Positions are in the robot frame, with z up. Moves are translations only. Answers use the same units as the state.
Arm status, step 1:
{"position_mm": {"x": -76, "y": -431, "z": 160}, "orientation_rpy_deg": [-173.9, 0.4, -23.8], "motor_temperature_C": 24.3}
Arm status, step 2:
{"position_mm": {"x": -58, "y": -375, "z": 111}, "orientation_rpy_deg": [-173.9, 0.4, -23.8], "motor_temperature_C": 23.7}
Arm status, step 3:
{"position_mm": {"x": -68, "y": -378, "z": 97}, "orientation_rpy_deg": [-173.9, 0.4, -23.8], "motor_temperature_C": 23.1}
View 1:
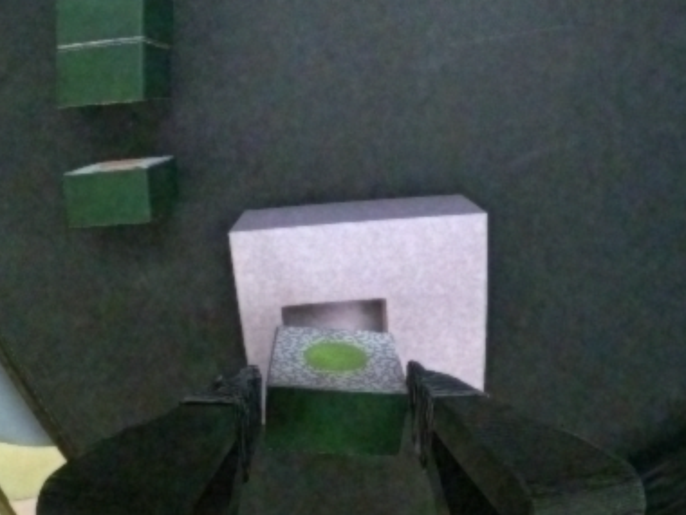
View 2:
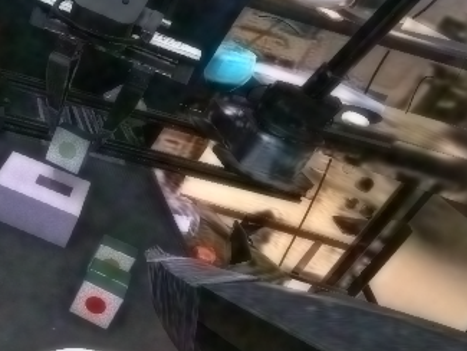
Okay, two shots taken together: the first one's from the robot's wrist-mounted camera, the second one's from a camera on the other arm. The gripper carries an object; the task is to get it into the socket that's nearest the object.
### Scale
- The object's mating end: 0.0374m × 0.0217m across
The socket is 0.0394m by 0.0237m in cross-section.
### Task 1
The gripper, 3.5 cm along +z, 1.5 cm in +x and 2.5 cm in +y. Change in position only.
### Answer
{"x": 15, "y": 25, "z": 35}
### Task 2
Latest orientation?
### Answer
[-173.9, 0.4, -23.8]
